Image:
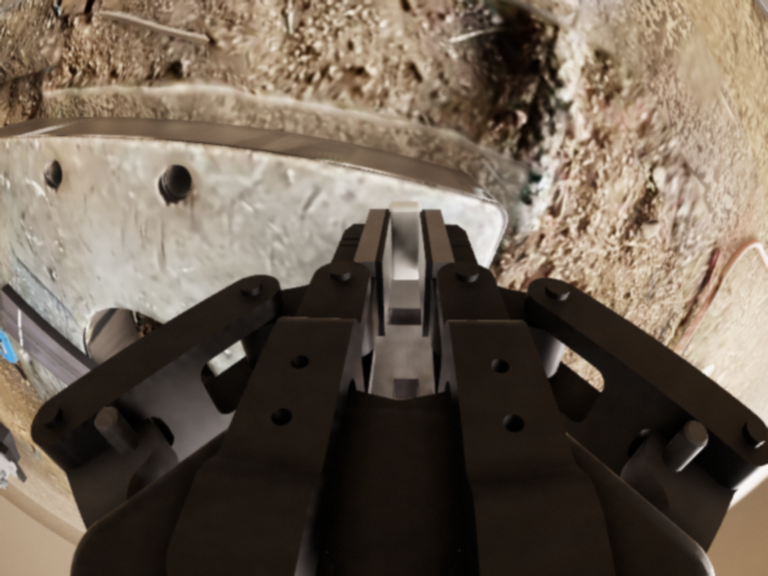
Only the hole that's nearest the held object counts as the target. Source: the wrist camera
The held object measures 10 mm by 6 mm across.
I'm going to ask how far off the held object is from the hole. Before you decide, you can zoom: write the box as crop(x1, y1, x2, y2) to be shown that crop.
crop(330, 150, 550, 370)
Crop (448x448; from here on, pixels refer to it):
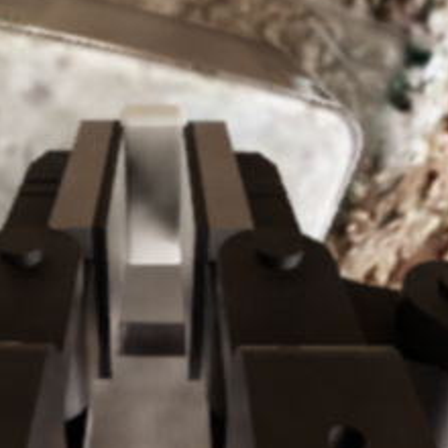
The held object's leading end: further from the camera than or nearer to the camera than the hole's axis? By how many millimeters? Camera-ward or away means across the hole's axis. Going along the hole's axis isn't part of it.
further, 8.9 mm
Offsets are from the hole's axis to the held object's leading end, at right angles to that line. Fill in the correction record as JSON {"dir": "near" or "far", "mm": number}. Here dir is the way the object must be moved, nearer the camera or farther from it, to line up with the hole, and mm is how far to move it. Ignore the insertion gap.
{"dir": "near", "mm": 8.9}
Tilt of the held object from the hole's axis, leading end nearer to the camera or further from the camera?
further
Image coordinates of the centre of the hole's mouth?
(156, 339)
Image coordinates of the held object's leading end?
(153, 257)
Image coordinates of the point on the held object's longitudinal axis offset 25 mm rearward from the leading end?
(153, 127)
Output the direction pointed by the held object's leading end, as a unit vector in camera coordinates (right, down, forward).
[0.04, 0.77, 0.64]
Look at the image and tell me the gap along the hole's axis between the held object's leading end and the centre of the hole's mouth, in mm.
11.0 mm
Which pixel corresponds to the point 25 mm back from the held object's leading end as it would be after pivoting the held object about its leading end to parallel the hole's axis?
(153, 118)
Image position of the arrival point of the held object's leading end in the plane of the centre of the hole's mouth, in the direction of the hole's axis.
(153, 309)
